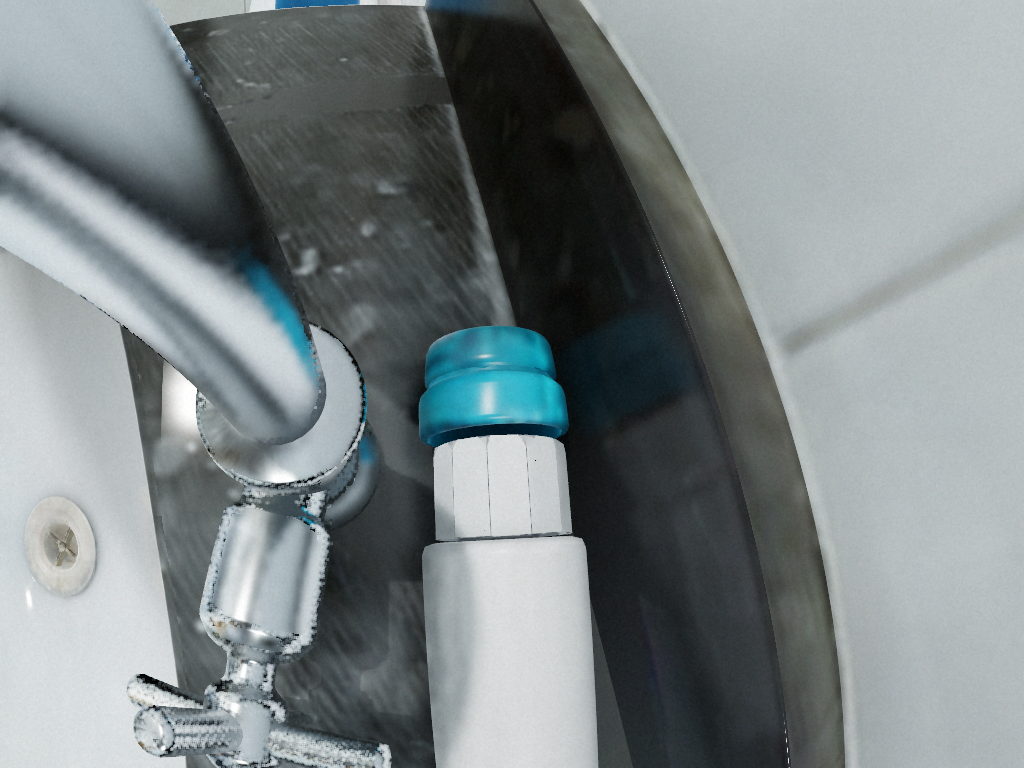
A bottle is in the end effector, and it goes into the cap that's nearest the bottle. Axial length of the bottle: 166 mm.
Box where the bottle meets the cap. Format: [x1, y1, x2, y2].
[180, 278, 670, 768]
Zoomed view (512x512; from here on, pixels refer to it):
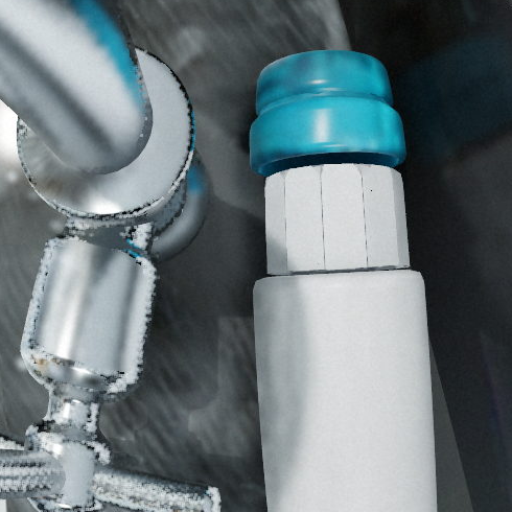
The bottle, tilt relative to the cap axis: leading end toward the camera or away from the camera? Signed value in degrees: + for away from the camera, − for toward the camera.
2.9
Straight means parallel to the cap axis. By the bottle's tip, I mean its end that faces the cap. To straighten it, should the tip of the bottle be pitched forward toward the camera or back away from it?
The tip should be pitched forward toward the camera.
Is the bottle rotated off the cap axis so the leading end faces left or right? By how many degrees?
right, 1.3 deg
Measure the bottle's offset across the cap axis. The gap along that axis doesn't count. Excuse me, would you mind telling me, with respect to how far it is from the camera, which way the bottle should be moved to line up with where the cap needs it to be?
Farther from the camera
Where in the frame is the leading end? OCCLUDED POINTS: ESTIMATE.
(332, 180)
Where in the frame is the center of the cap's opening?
(328, 167)
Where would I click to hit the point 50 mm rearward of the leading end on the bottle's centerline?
(344, 386)
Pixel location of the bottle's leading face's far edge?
(333, 193)
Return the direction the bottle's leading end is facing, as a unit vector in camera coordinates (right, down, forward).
[-0.06, -0.94, 0.35]
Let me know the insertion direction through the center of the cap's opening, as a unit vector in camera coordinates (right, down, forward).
[-0.08, -0.95, 0.30]
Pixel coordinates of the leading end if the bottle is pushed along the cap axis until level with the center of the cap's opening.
(331, 165)
